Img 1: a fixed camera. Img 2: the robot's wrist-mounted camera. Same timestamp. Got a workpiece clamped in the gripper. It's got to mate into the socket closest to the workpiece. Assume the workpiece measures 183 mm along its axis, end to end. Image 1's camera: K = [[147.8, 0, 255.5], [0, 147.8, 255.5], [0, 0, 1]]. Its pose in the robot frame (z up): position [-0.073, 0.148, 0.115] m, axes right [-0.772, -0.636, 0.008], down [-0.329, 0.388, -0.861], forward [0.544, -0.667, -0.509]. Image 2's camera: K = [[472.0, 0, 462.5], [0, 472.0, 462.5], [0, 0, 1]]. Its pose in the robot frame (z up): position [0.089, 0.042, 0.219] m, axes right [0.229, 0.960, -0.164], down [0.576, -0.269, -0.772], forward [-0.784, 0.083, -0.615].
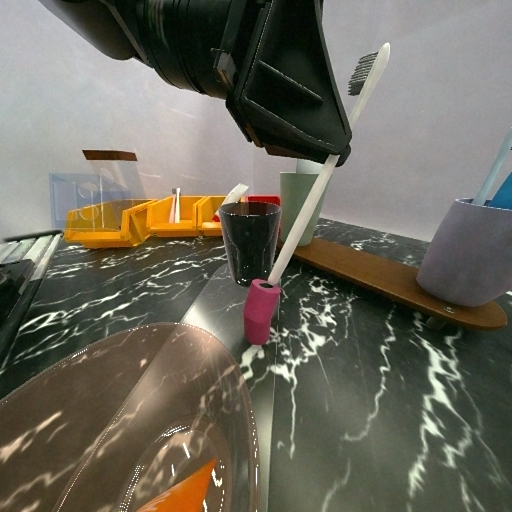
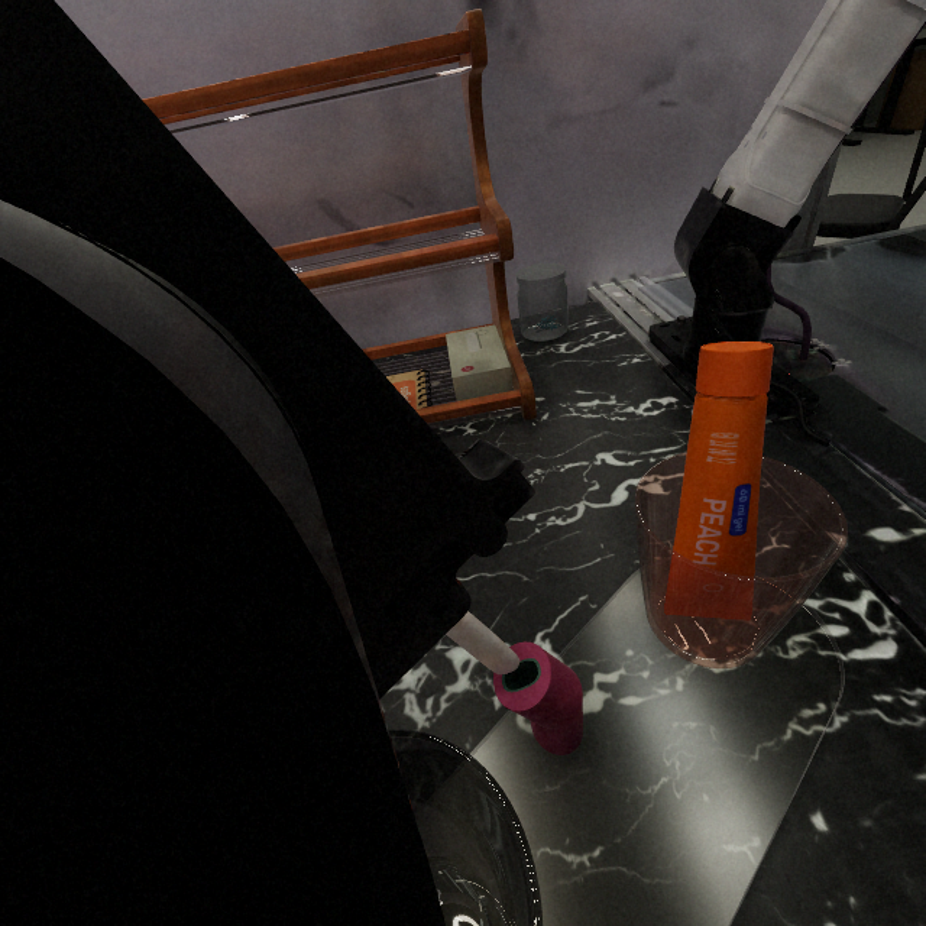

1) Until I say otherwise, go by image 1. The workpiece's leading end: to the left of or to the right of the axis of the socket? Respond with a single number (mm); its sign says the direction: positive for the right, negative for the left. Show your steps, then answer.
Leading end at (271, 284), socket at (266, 285)
Gap along the axis ≈ 2.3 mm
Pushed straight in, it lands at (270, 286)
Its miss has a component of 4.1 px to the right
Scale that way ≈ 1.05 px/mm
Offset = 4.1 / 1.05 = 3.9 mm
=> 3.9

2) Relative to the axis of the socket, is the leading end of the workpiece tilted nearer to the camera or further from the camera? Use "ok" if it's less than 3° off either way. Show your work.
If it were straight, the workpiece would be seen about 72° from end-on
It's seen about 68° from end-on
Its back end leans 72 - 68 = 4° nearer to the camera, so its leading end points further from the camera
=> further

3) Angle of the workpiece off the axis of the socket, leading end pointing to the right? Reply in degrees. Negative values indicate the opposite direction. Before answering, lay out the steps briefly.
Leading end at (271, 284)
50 mm back along its center line: (294, 236)
If it were straight, that would be at (288, 234)
The difference has a component of 6.7 px to the right
At about 1.14 px/mm, that's 6.7 / 1.14 = 5.9 mm
Its back end leans asin(5.9 / 50) = 7° that way, so its leading end points to the left
=> -7
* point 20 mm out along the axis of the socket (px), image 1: (272, 266)
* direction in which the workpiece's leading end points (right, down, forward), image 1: [-0.38, 0.89, 0.25]
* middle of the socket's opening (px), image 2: (520, 675)
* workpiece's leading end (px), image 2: (511, 669)
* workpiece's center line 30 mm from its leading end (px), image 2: (472, 635)
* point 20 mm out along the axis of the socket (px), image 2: (496, 660)
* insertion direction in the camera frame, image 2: [0.58, 0.57, 0.59]
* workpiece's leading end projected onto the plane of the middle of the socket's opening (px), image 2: (514, 670)
